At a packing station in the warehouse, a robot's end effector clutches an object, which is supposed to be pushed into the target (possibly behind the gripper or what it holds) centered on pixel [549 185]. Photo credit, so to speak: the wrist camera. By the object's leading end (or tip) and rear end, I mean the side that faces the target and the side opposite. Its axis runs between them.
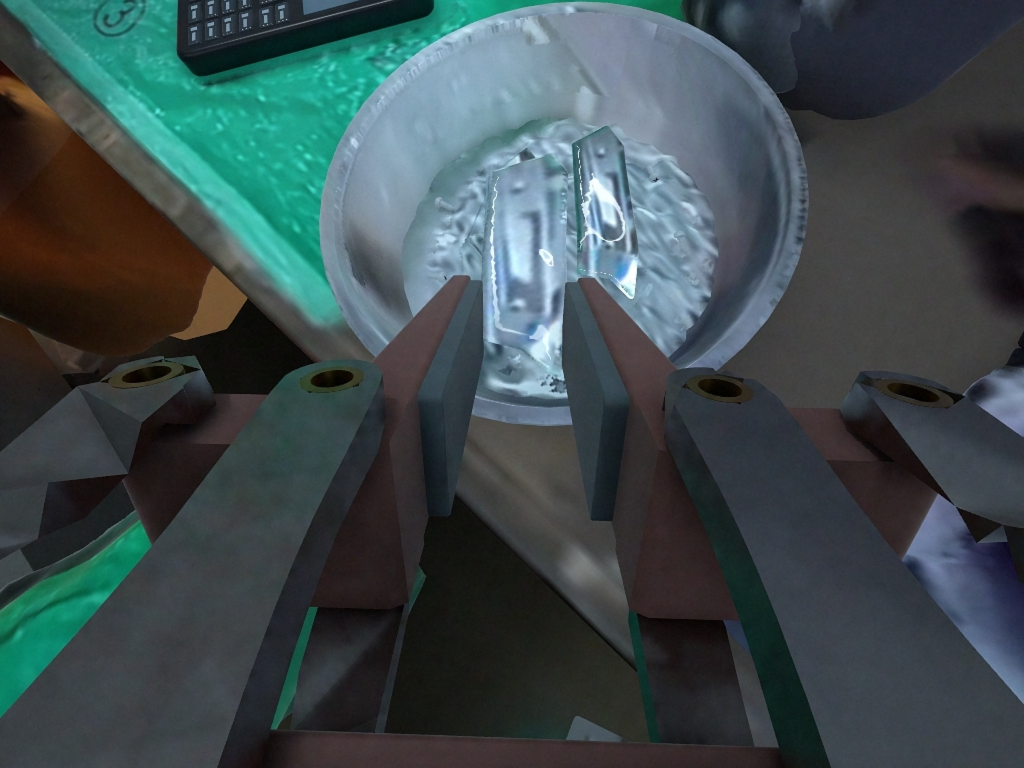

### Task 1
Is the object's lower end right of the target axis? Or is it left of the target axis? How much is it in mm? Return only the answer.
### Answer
Left, 8.6 mm
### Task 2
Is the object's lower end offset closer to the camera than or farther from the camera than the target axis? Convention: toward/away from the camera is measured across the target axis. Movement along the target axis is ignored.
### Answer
Closer
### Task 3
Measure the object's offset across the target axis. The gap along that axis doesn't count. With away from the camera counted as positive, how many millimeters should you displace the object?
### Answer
29.6 mm
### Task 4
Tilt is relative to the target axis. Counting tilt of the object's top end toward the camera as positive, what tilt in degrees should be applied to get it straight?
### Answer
-3°
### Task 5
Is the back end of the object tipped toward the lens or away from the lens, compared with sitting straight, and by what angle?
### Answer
Toward the lens, 3°
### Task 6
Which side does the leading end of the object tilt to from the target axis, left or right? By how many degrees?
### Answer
Left, 6°
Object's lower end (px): (524, 256)
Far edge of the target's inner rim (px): (533, 15)
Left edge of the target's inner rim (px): (331, 212)
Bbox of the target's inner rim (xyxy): [333, 13, 790, 406]
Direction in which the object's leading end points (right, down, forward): [-0.01, 0.22, 0.98]
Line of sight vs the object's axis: 28°
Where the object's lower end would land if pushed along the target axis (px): (527, 276)
